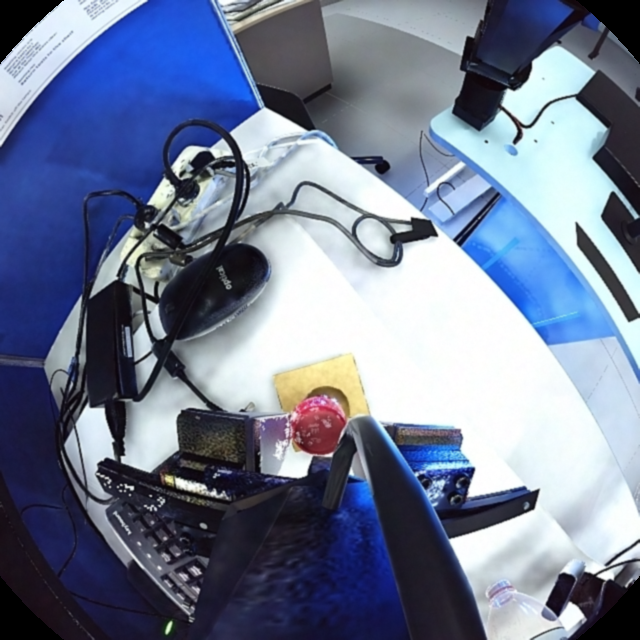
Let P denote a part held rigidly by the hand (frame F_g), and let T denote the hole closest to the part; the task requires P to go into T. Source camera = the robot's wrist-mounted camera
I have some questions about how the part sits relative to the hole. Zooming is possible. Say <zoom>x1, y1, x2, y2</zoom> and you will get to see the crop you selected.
<zoom>250, 360, 370, 480</zoom>
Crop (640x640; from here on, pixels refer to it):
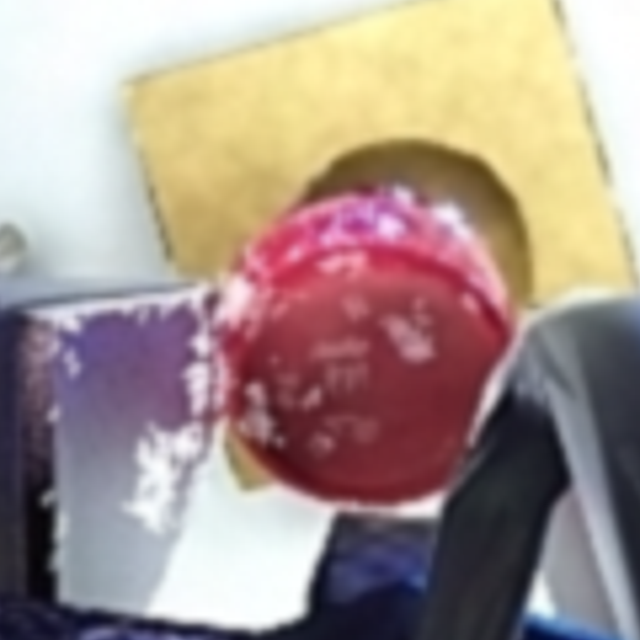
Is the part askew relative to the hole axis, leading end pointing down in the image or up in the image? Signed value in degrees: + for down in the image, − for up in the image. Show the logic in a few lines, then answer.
Leading end at (364, 313)
10 mm back along its center line: (363, 347)
If it were straight, that would be at (350, 331)
The difference has a component of 16.8 px down in the image
At about 8.92 px/mm, that's 16.8 / 8.92 = 1.9 mm
Its tail end leans asin(1.9 / 10) = 11° that way, so its leading end points up in the image
Answer: -11
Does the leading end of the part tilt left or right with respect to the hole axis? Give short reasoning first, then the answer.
Leading end at (364, 313)
10 mm back along its center line: (363, 347)
If it were straight, that would be at (350, 331)
The difference has a component of 13.1 px right
At about 9.23 px/mm, that's 13.1 / 9.23 = 1.4 mm
Its tail end leans asin(1.4 / 10) = 8° that way, so its leading end points left
Answer: left
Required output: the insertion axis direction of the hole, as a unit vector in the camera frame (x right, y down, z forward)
[0.15, 0.15, 0.98]
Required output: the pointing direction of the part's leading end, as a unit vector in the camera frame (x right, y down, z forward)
[0.00, -0.04, 1.00]
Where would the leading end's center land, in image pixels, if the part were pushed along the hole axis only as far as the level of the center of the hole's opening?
(400, 268)
